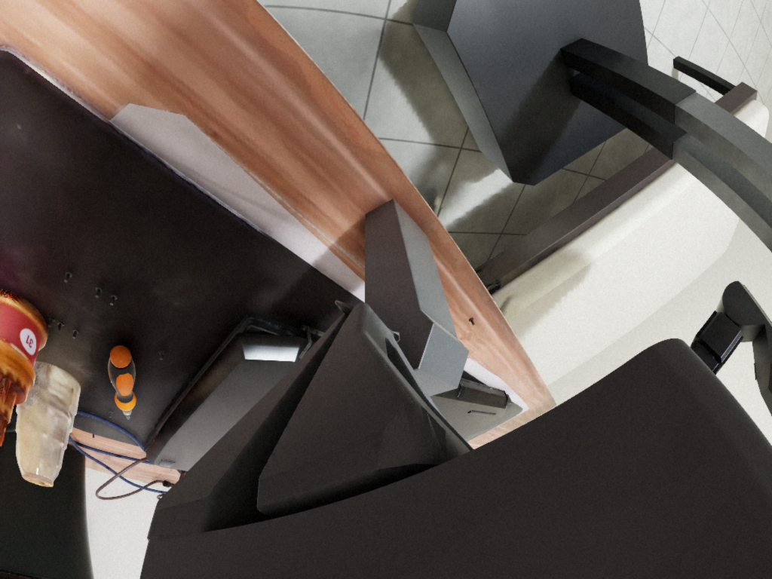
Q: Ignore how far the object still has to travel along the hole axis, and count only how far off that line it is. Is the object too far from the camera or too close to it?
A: Too close to the camera, by 2.5 mm.
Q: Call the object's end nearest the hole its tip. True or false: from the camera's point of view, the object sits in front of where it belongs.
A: True
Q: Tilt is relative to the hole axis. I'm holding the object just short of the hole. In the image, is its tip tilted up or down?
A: Down
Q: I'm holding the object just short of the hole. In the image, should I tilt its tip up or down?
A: Up
